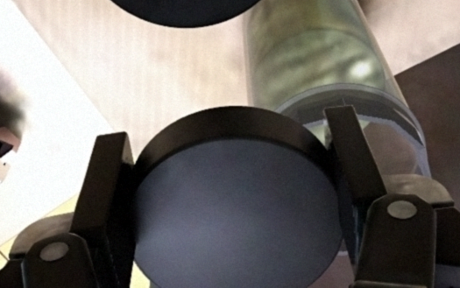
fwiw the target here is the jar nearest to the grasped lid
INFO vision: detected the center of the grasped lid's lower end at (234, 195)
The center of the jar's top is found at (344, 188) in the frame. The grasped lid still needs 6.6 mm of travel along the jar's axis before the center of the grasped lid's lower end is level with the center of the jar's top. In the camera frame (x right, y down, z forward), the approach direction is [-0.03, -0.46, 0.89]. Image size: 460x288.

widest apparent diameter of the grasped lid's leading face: 209 px
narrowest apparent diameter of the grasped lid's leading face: 169 px
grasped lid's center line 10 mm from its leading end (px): (235, 222)
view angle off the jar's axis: 38°
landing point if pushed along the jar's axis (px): (233, 179)
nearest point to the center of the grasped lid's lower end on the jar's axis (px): (349, 204)
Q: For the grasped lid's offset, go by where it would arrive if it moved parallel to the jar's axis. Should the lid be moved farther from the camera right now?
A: Yes
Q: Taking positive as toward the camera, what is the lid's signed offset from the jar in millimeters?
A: +7.6 mm
